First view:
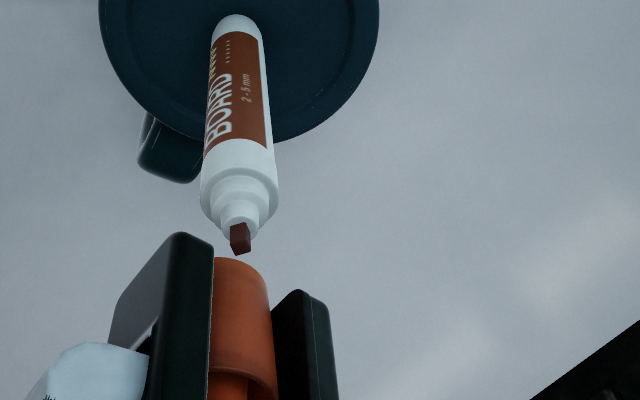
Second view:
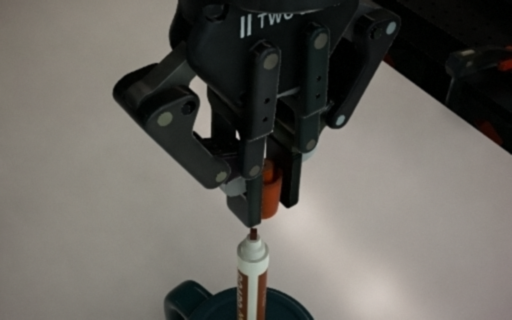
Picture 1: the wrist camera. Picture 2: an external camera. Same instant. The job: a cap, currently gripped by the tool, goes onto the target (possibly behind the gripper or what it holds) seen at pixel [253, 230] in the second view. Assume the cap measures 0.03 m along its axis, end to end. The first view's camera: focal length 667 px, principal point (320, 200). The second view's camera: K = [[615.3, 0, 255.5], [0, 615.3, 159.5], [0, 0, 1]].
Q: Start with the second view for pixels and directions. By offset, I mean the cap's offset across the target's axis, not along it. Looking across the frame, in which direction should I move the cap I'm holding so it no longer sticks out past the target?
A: To the left.
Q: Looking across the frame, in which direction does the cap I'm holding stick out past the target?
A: To the right.
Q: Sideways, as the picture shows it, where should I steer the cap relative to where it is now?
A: Further left
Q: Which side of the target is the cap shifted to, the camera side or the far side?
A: The far side, 3.4 mm.
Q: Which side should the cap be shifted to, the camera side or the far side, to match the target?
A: The camera side, 3.4 mm.
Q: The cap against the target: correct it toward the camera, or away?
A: toward the camera
